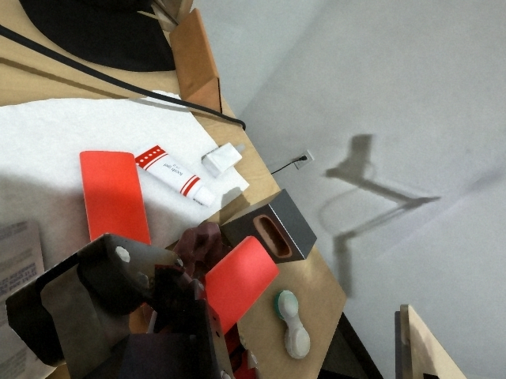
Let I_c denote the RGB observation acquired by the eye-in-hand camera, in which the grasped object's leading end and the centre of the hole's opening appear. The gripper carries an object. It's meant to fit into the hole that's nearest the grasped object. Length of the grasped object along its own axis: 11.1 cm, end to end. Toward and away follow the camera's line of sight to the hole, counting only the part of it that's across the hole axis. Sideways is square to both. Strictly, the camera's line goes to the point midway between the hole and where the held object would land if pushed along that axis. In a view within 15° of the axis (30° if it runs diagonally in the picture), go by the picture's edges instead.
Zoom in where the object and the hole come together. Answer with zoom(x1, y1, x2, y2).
zoom(160, 190, 320, 350)
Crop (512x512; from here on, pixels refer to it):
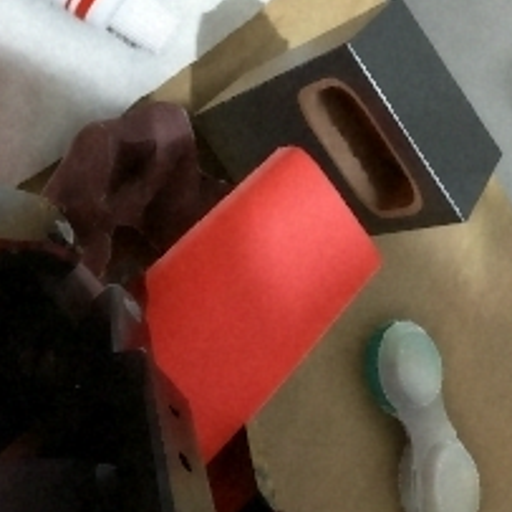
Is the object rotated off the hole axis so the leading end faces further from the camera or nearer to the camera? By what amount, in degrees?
Nearer, 15°
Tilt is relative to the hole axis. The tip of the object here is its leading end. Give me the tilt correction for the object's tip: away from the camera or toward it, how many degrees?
Away from the camera, 15°
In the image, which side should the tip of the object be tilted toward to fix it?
Left
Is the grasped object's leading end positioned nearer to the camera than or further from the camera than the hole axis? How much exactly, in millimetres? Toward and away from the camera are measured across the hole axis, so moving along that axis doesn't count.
Further, 2.8 mm
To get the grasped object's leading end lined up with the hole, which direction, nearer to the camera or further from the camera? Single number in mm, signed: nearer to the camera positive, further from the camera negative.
+2.8
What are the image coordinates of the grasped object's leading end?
(329, 205)
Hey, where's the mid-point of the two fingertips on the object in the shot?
(159, 366)
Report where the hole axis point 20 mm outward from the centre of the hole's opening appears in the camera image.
(323, 192)
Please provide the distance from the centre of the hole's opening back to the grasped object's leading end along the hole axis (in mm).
19.9 mm
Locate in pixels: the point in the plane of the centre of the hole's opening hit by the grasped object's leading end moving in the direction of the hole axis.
(363, 162)
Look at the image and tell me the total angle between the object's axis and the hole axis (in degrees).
16°
